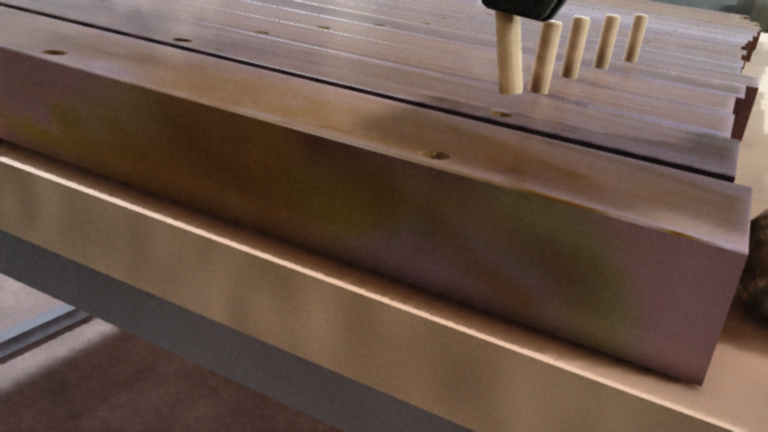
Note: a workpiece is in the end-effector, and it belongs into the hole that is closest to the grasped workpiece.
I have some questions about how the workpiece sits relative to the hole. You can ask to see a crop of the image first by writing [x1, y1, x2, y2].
[420, 0, 600, 180]
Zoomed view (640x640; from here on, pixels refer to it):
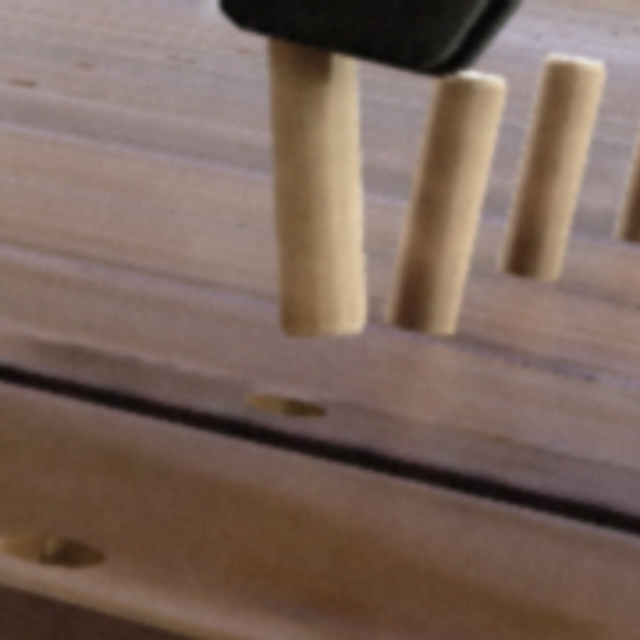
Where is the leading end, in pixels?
(323, 335)
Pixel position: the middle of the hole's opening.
(285, 405)
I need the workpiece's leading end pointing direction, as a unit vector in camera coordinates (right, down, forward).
[0.07, 0.98, 0.18]
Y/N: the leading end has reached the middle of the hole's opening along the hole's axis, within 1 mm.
No
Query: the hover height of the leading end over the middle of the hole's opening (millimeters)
4
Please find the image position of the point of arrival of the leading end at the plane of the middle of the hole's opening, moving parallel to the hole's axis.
(311, 396)
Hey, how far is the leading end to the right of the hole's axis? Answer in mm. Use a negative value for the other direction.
1
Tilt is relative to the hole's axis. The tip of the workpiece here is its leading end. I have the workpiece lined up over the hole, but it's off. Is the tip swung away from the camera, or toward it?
Toward the camera.
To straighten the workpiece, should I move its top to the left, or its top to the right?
Top to the right
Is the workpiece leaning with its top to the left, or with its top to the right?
Top to the left
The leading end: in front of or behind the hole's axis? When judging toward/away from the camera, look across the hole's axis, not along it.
Behind
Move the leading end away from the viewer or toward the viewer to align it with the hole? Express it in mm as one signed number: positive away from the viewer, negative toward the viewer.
-5
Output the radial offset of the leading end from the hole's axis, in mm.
5
